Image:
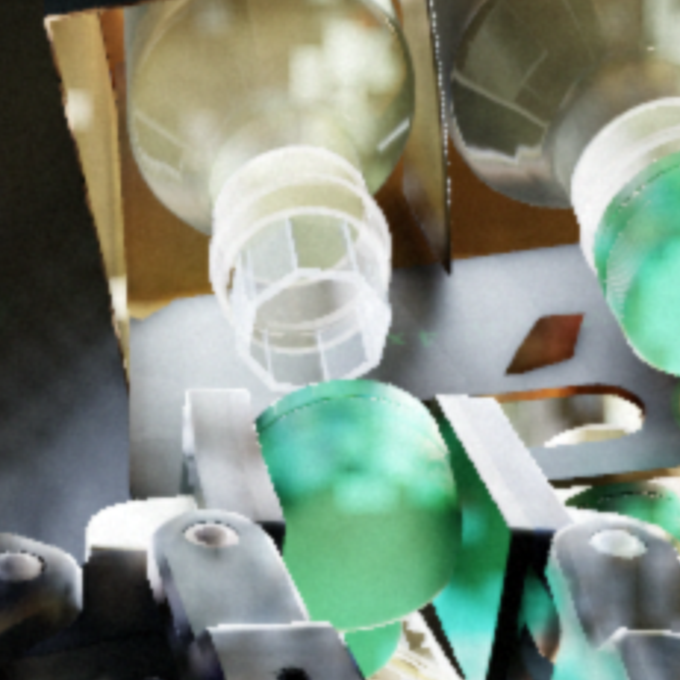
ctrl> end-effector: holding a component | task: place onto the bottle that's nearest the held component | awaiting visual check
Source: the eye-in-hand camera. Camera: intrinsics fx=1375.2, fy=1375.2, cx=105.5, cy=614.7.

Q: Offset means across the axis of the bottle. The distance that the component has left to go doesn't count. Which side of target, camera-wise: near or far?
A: Far.
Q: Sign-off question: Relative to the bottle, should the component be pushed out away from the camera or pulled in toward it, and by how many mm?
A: In toward the camera, 2.3 mm
